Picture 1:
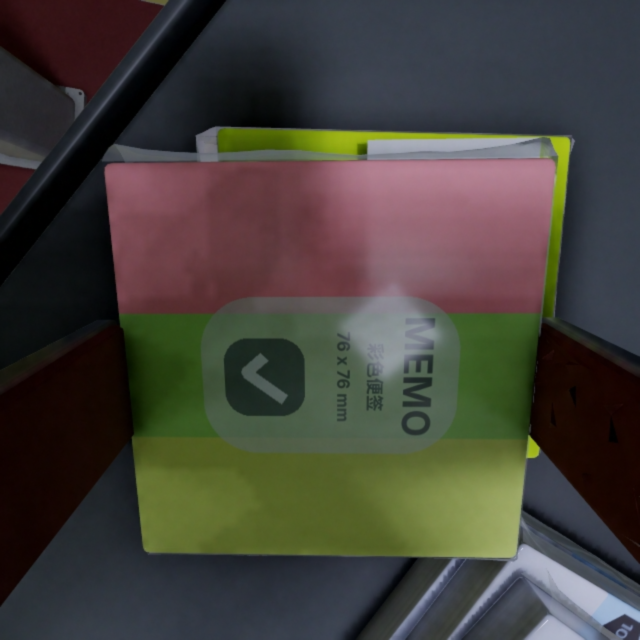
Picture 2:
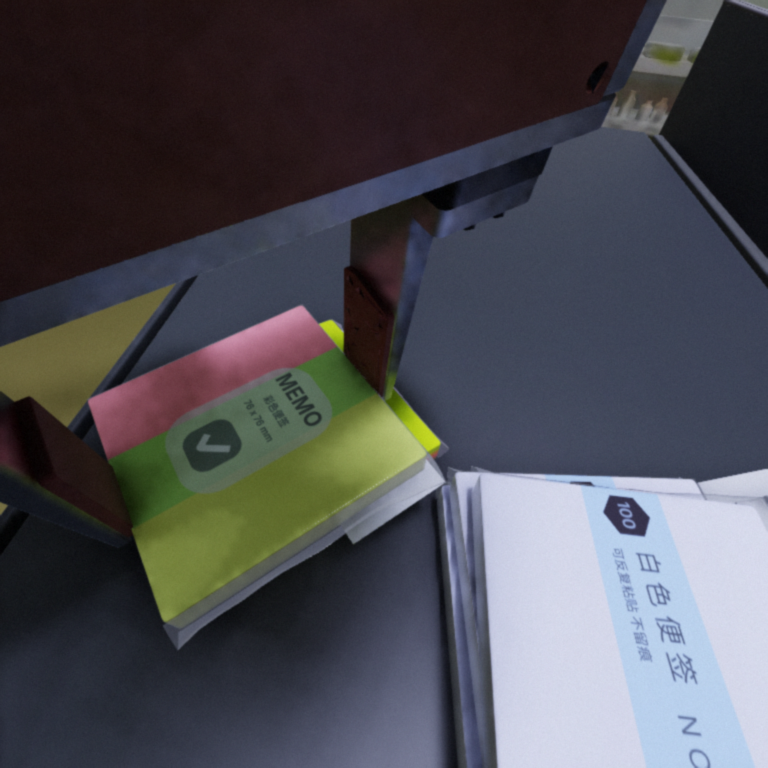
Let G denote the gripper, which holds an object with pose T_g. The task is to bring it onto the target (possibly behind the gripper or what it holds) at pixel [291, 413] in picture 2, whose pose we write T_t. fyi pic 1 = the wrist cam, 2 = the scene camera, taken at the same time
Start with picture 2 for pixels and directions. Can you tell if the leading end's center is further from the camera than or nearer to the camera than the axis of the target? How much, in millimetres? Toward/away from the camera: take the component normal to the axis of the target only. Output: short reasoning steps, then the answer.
Picture 2: leading end at [260, 442], target at [291, 413]
Picture 1: leading end at [330, 365], target at [396, 311]
Let g be the gap along the axis, d the offset away from picture 2's camera, and s the offset to the right in picture 2
s ≈ -11.9 mm
In picture 2 it looks -8.1 mm out along the axis: 0.62 g + 0.78 d + 0.05 s = -8.1
In picture 1 it looks 16.6 mm across the axis (down is positive): -0.99 d - 0.17 s = 16.6
Solving: g = 6.4 mm, d = -14.7 mm
Final answer: 14.7 mm nearer

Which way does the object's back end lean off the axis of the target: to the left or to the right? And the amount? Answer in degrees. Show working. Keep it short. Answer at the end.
Leading end at [260, 442]
10 mm back along its center line: [252, 425]
If it were straight, that would be at [255, 423]
The difference has a component of 3.7 px to the left
At about 3.44 px/mm, that's 3.7 / 3.44 = 1.1 mm
Its back end leans asin(1.1 / 10) = 6° that way, so its leading end points to the right
Final answer: 6 degrees left

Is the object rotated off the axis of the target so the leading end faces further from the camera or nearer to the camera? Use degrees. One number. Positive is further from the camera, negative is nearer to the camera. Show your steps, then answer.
If it were straight, the object would be seen about 36° from end-on
It's seen about 34° from end-on
Its back end leans 36 - 34 = 2° nearer to the camera, so its leading end points further from the camera
Final answer: +2

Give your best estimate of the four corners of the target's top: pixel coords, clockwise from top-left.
[144, 384], [332, 317], [445, 442], [226, 567]

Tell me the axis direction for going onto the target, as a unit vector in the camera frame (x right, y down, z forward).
[-0.08, 0.67, 0.74]

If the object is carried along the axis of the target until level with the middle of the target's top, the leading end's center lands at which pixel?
[262, 453]

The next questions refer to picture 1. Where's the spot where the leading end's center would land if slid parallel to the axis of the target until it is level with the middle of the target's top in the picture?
[327, 357]

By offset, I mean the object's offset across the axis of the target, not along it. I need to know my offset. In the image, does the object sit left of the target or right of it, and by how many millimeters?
Left of it, 15.9 mm

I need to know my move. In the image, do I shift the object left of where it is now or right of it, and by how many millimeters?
Right of it, 15.9 mm

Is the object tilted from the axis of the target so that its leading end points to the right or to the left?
right

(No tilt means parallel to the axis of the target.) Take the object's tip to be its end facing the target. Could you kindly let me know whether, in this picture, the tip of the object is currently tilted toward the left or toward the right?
The tip is tilted toward the right.
